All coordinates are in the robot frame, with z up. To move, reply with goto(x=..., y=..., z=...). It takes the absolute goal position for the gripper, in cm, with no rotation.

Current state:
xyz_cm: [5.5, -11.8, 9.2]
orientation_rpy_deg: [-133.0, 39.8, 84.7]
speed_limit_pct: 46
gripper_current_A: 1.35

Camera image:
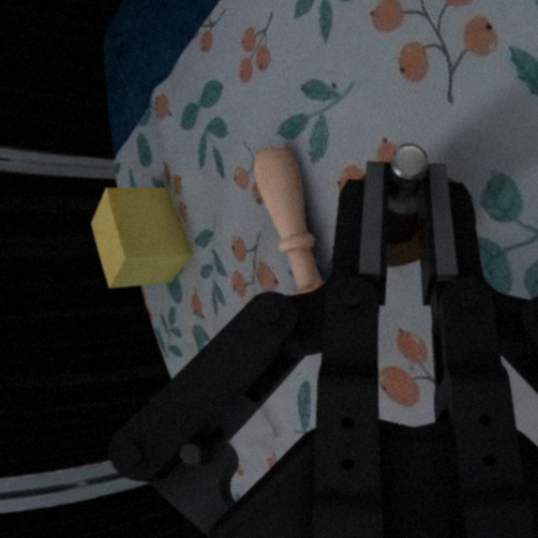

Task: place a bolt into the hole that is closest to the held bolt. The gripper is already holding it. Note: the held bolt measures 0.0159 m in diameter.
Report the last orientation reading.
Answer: [-133.0, 39.8, 84.7]
